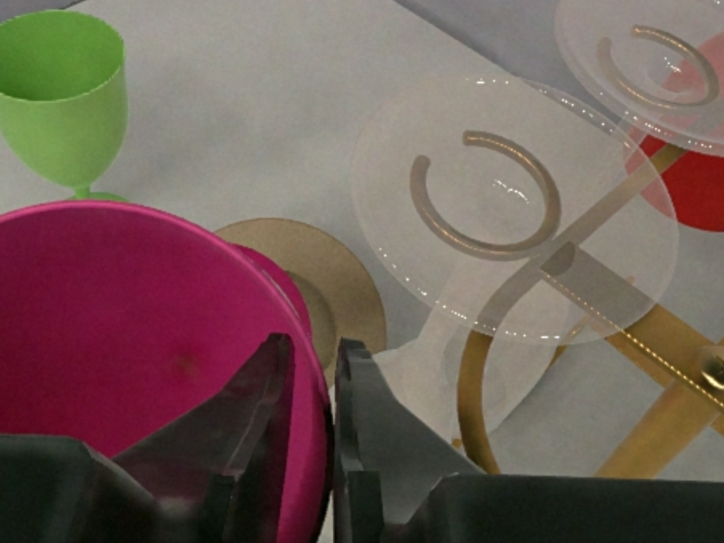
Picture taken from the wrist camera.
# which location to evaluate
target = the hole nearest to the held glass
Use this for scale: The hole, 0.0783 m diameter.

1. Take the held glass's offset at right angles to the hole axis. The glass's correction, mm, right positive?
10.6 mm
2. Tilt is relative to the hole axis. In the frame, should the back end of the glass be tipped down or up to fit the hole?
up
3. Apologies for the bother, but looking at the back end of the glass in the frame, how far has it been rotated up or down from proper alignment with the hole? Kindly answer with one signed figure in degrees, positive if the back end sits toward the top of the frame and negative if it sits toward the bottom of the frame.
-2°
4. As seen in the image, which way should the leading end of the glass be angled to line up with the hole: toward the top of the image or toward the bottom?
bottom
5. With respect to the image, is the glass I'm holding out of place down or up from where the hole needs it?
up
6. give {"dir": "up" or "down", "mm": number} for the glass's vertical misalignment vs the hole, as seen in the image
{"dir": "up", "mm": 8.7}
